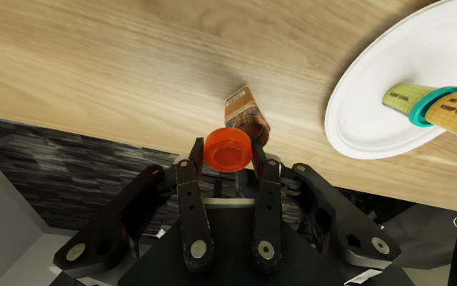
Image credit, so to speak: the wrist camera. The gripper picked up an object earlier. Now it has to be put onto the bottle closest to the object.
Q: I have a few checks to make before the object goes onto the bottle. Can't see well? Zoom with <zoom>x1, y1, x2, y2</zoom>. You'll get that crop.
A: <zoom>170, 70, 320, 220</zoom>
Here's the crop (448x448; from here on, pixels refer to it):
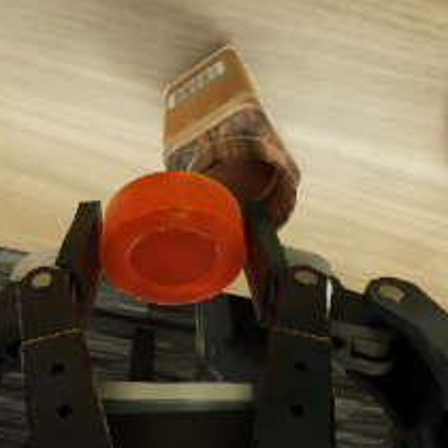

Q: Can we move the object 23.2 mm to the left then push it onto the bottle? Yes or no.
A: No. That move goes the wrong way. Swing the object's back end 8° toward the viewer, pivoting on its leading end. Move the object 23.2 mm to the right. Then guide it straight on.

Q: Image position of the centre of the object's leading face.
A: (172, 225)

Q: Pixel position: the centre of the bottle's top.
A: (240, 202)

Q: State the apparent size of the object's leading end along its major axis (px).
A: 137 px

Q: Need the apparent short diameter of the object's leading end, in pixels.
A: 99 px

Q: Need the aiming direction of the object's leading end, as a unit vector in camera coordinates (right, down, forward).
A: [-0.03, -0.68, 0.73]

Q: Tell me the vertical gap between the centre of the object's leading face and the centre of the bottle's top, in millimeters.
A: 8.4 mm

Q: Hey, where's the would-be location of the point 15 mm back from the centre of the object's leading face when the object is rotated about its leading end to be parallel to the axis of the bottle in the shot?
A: (172, 254)

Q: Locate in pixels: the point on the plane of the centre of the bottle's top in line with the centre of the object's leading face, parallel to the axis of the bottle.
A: (172, 210)
